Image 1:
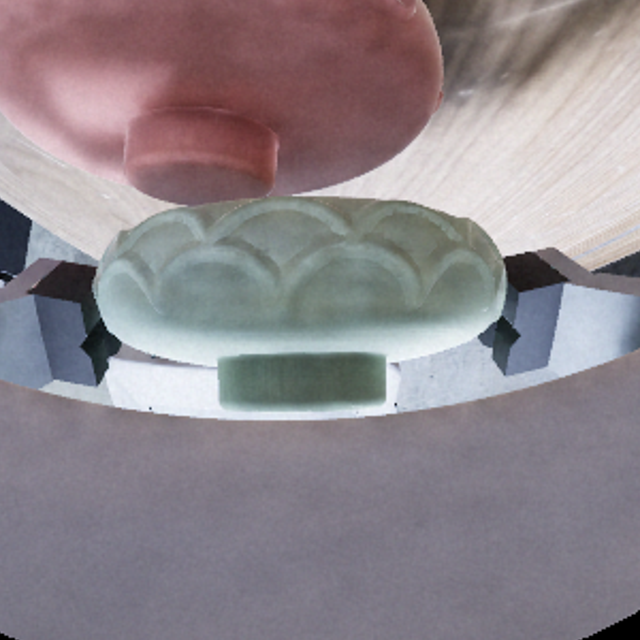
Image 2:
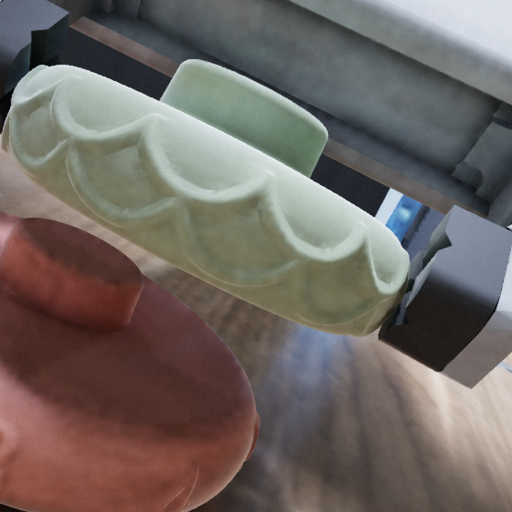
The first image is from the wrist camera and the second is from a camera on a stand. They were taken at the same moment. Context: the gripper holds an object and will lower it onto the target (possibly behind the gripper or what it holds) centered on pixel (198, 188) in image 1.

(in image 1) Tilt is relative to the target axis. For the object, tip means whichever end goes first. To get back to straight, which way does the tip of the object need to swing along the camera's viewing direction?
Toward the camera
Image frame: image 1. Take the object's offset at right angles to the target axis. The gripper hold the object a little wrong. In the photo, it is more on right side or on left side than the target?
Right side
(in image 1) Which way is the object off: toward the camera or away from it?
Away from the camera, 7.7 mm.
